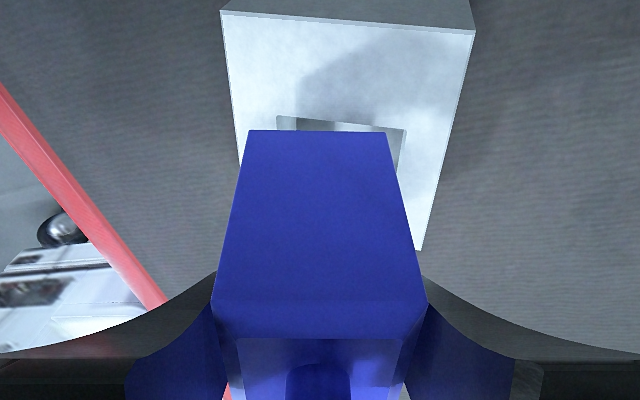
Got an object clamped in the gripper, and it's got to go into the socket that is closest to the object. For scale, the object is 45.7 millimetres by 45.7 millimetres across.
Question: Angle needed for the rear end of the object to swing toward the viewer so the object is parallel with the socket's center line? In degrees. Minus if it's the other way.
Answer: -3
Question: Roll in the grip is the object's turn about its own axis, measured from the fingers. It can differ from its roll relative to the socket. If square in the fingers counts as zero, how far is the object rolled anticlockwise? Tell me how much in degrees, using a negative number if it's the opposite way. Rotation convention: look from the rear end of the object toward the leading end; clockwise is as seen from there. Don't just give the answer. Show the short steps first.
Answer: Across its leading end, its midline runs from (254, 181) to (376, 183)
Square in the fingers, that would run from (254, 181) to (376, 183)
So it's rolled about 0°
Answer: 0
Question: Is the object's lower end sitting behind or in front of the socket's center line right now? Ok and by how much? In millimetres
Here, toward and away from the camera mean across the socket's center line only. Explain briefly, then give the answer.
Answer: Leading end at (316, 182), socket at (337, 175)
Gap along the axis ≈ 13.5 mm
Pushed straight in, it lands at (322, 161)
Its miss has a component of 9.3 px toward the viewer
Scale that way ≈ 2.03 px/mm
Offset = 9.3 / 2.03 = 4.6 mm
Answer: in front, 4.6 mm
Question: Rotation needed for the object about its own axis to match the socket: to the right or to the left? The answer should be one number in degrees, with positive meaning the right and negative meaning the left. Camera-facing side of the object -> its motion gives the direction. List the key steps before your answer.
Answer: Across its leading end, its midline runs from (254, 181) to (376, 183)
Matched to the socket, that would run from (254, 181) to (376, 182)
So it's rolled about 1° to the right
Answer: -1
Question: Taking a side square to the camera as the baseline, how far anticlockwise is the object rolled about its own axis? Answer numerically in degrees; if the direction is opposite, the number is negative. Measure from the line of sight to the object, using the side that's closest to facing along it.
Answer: -2
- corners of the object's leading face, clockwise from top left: (250, 127), (384, 130), (370, 226), (258, 225)
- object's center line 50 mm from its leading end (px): (317, 292)
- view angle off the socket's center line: 38°
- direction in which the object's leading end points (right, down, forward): [-0.01, -0.65, 0.76]
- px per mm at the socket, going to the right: 2.5
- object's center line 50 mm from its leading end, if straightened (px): (280, 290)
